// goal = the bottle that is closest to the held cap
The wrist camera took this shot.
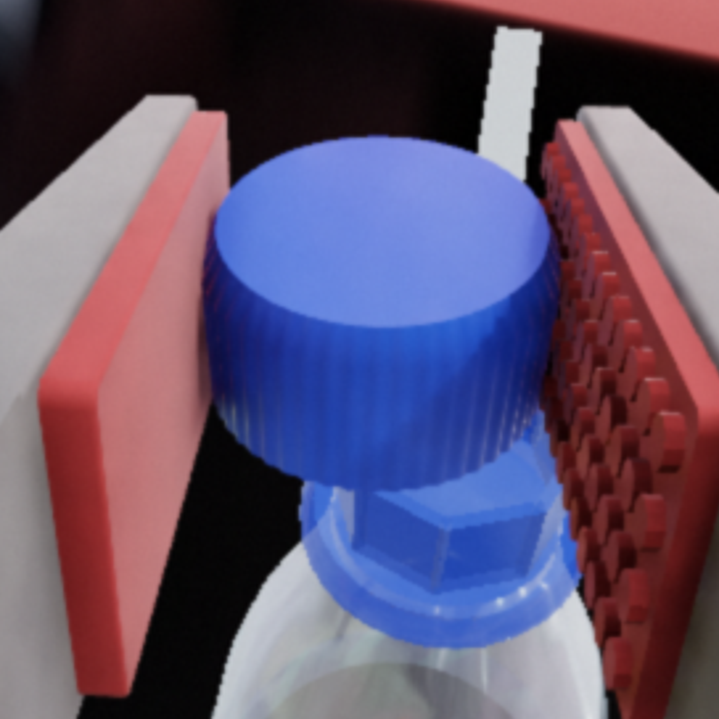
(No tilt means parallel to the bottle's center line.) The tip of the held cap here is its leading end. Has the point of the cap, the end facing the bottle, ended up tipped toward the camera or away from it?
Toward the camera

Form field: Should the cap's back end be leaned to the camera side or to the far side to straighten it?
The back end should be leaned 10° to the camera side.

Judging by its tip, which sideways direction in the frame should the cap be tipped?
Left
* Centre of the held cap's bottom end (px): [374, 372]
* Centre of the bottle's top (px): [461, 421]
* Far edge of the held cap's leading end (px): [391, 274]
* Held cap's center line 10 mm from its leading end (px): [378, 283]
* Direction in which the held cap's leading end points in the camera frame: [0.02, 0.67, 0.74]
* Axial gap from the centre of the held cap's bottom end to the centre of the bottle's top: 6.8 mm
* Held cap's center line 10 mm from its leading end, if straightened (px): [379, 296]
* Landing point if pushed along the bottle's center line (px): [371, 417]
